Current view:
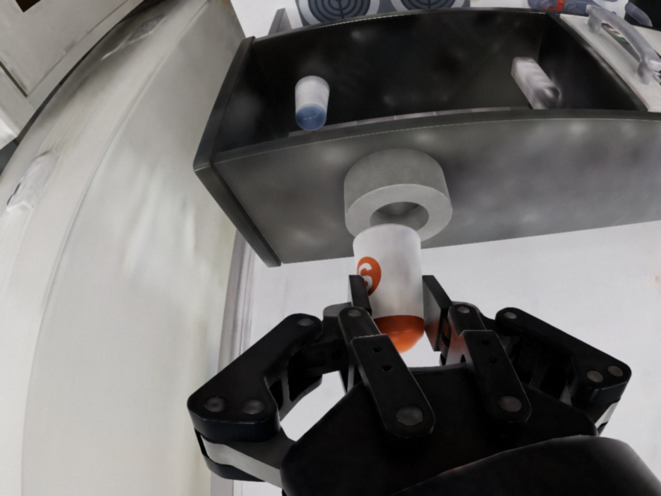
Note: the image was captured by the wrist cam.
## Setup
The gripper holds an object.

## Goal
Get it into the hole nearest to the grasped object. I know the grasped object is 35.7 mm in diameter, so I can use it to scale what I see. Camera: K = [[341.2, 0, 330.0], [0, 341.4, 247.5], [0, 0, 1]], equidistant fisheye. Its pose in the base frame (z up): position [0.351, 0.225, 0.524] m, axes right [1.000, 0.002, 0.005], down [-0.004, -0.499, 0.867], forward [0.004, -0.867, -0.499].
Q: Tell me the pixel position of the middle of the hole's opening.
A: (399, 219)
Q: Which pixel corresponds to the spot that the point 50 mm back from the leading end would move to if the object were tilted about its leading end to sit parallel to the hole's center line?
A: (394, 332)
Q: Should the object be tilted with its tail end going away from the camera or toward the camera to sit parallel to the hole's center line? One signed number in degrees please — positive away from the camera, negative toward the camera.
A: -1
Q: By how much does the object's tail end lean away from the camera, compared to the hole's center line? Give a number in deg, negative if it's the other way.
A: 1
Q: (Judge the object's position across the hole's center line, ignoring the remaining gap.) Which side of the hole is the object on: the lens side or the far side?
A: the lens side
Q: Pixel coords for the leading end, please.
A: (386, 240)
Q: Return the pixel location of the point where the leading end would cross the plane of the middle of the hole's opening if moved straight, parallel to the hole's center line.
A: (382, 204)
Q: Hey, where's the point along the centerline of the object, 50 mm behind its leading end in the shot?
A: (394, 332)
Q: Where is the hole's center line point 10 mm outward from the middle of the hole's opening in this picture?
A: (401, 233)
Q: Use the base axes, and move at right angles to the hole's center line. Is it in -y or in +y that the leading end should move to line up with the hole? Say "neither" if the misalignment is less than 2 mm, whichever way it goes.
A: -y
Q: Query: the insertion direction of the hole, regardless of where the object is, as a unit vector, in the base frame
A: [0.00, 0.00, -1.00]
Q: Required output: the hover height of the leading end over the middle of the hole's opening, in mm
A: 24 mm
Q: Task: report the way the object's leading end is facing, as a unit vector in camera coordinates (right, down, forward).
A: [-0.01, -0.88, 0.48]
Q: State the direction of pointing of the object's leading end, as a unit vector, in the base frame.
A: [0.00, 0.02, -1.00]
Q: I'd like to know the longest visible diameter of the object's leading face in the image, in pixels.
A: 67 px
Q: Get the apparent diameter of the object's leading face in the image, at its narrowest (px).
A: 33 px
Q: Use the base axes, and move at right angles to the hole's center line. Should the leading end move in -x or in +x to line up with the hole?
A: +x
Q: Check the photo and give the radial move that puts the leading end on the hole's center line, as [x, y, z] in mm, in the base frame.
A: [12.4, -15.0, 0.0]
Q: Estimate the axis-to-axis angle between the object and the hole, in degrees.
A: 1 degree
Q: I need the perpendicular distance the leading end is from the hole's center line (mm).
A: 19 mm
